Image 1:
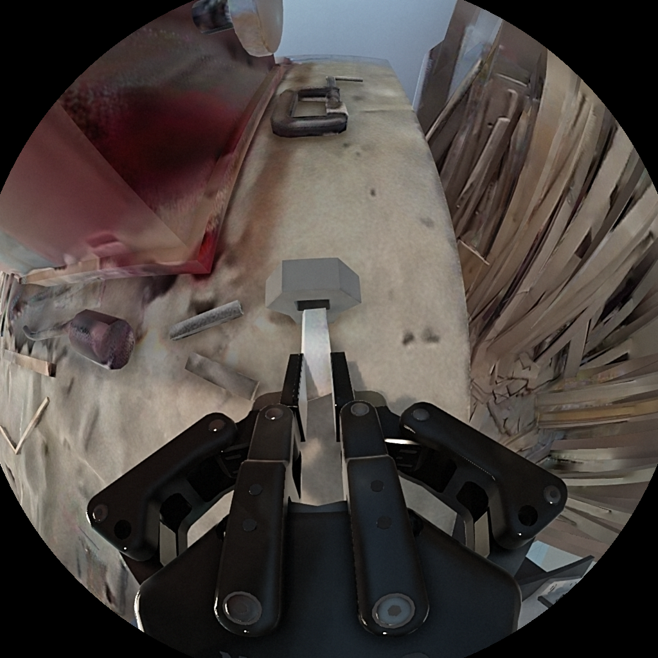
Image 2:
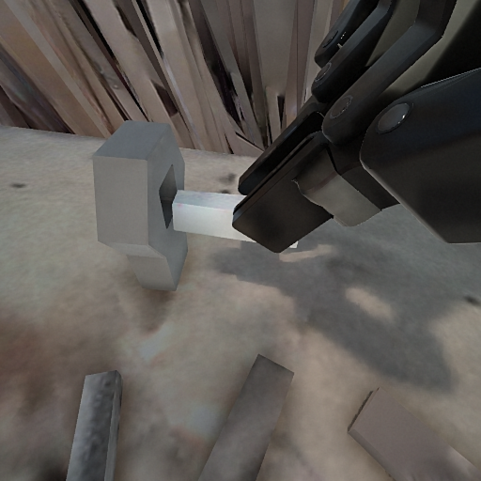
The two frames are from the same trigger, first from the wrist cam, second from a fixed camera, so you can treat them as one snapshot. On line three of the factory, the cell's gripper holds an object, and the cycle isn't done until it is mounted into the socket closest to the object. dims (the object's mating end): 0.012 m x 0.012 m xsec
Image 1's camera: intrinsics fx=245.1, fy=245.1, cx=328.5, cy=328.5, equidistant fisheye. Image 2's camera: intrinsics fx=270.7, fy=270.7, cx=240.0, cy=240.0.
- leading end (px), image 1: x=313, y=310
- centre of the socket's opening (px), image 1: x=313, y=305
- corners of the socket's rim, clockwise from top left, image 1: x=293, y=300, x=330, y=299, x=330, y=309, x=297, y=311
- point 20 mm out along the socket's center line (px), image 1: x=314, y=346
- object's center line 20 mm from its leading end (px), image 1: x=315, y=349
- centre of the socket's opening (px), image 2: x=169, y=196
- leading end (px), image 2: x=174, y=209
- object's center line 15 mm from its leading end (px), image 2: x=215, y=214
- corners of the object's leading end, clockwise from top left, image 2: x=177, y=188, x=178, y=216, x=171, y=231, x=169, y=201
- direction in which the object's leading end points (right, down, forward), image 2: [-0.99, -0.11, 0.00]
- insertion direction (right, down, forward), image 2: [-1.00, -0.09, 0.03]
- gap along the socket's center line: 1 mm
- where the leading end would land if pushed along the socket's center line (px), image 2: x=171, y=209
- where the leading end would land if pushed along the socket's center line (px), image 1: x=313, y=308

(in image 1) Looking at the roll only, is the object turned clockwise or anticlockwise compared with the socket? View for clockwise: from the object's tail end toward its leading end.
clockwise

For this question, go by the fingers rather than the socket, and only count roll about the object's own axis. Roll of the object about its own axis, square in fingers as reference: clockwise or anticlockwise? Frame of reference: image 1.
clockwise

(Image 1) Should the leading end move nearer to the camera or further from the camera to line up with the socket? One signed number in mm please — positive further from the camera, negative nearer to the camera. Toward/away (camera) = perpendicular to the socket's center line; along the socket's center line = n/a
-6

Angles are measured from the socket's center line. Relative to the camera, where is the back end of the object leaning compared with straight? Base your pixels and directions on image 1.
Away from the camera

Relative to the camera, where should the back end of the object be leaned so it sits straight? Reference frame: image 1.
Toward the camera

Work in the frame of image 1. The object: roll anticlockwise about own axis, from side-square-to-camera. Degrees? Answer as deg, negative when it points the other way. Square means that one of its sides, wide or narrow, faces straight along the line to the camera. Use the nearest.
-9

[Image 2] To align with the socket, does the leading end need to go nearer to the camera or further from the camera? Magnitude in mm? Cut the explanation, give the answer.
nearer, 4 mm

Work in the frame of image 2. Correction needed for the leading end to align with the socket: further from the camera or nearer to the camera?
nearer

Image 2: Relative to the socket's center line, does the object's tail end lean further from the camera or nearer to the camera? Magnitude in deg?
further, 2 deg
